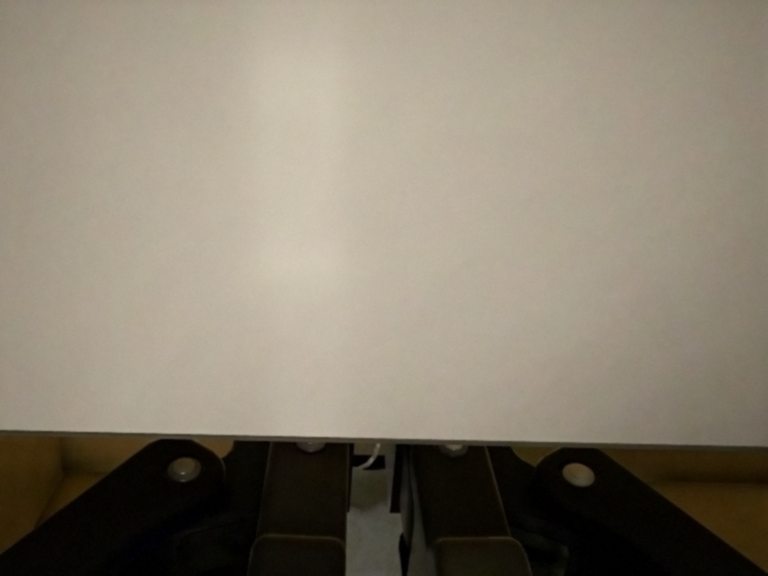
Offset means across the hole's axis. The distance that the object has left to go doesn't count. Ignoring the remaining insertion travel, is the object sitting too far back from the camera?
No.
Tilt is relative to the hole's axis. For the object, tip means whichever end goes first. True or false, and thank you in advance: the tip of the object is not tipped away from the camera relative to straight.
True
